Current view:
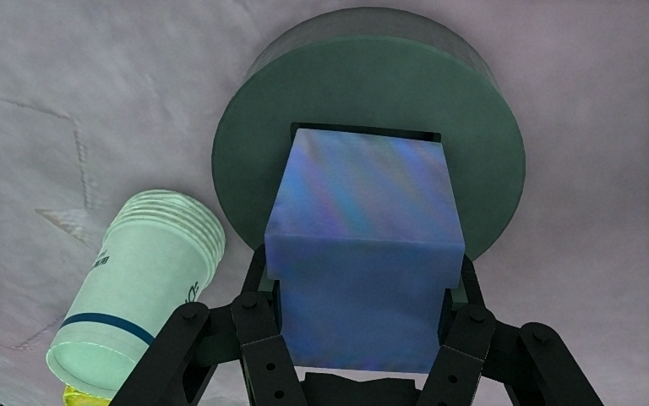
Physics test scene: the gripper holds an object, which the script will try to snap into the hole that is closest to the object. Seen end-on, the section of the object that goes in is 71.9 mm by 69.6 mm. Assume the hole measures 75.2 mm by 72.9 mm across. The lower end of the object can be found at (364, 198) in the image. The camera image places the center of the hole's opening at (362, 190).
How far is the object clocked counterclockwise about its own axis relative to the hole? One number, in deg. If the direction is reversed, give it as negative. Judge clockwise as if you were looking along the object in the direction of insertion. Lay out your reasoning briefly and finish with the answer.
Across its leading end, its midline runs from (296, 192) to (432, 204)
Matched to the hole, that would run from (296, 195) to (433, 202)
So it's rolled about 2° clockwise
So: -2
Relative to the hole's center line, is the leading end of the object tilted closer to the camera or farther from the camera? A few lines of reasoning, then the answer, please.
If it were straight, the object would be seen about 37° from end-on
It's seen about 32° from end-on
Its tail end leans 37 - 32 = 5° closer to the camera, so its leading end points farther from the camera
So: farther
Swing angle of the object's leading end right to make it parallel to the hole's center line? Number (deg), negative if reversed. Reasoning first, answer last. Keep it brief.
Leading end at (364, 198)
50 mm back along its center line: (363, 263)
If it were straight, that would be at (360, 271)
The difference has a component of 2.5 px right
At about 2.41 px/mm, that's 2.5 / 2.41 = 1.0 mm
Its tail end leans asin(1.0 / 50) = 1° that way, so its leading end points left
So: 1
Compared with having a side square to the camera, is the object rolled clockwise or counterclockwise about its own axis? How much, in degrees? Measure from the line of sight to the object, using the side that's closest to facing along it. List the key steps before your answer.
Across its leading end, its midline runs from (296, 192) to (432, 204)
Square to the camera, that would run from (296, 198) to (433, 199)
So it's rolled about 5° clockwise
So: clockwise, 5°
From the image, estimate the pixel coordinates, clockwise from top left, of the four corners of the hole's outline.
(290, 121), (446, 129), (424, 248), (295, 239)
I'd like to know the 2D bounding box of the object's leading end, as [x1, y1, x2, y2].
[295, 127, 446, 259]
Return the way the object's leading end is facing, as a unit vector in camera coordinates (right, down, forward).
[0.08, -0.54, 0.84]
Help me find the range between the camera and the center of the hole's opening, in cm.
23.9 cm
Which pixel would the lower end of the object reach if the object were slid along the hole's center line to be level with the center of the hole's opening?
(364, 191)
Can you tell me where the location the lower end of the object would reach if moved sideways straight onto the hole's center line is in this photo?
(362, 198)
